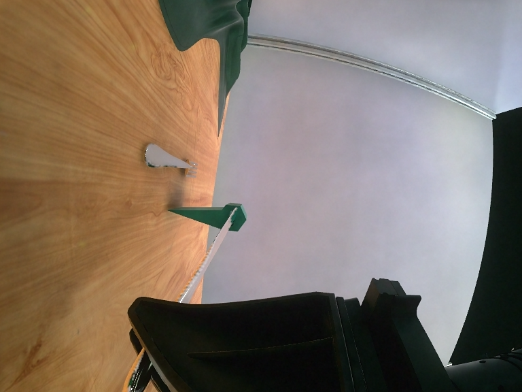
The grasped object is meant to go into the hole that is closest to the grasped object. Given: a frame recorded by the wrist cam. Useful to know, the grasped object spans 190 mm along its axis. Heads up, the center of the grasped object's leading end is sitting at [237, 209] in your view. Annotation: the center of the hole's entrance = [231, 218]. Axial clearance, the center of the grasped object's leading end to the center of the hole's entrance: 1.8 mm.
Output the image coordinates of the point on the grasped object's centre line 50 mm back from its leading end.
[223, 231]
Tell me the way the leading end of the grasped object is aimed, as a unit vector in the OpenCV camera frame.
[0.12, -0.29, 0.95]
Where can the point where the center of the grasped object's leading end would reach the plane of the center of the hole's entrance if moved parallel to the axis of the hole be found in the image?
[237, 209]
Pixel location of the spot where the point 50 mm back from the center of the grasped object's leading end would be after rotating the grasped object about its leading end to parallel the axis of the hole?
[234, 212]
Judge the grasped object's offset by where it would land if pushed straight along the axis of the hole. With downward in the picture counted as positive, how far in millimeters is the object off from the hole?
-8.6 mm
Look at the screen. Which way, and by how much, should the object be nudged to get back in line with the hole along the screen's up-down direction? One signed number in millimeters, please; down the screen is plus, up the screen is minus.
+8.6 mm
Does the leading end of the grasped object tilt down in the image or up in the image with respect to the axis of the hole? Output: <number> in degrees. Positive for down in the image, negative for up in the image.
-16
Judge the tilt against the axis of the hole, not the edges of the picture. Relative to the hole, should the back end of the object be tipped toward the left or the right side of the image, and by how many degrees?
Toward the right side, 9 degrees
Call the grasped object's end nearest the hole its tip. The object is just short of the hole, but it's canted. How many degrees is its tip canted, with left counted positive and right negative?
-9°
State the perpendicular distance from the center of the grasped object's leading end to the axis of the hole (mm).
10.1 mm
